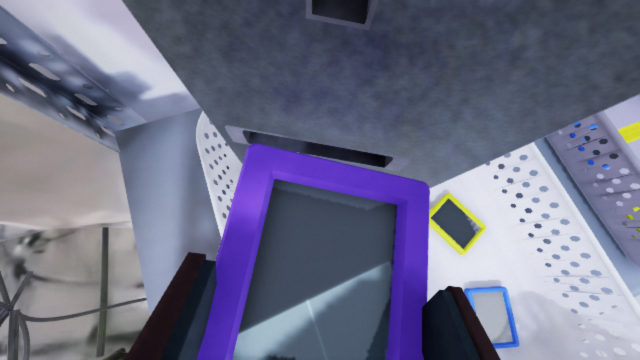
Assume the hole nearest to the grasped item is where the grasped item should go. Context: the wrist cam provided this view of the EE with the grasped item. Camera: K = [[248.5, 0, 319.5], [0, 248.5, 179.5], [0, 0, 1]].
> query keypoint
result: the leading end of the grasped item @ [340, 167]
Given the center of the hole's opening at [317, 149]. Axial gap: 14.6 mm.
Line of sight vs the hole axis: 68°
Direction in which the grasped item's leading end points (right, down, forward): [0.16, -0.94, 0.31]
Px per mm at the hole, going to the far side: 0.8
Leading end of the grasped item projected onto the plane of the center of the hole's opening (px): [345, 133]
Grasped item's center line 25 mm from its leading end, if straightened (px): [330, 231]

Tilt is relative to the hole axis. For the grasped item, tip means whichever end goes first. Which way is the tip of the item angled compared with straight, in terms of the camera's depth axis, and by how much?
Away from the camera, 3°

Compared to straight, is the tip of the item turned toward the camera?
No

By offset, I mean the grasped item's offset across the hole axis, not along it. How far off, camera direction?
22.1 mm too close to the camera.

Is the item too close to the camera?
Yes.

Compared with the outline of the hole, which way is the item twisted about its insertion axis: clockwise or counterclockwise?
It's twisted clockwise.

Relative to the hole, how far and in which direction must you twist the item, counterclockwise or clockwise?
Twist it 7° counterclockwise.
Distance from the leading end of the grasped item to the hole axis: 24.7 mm
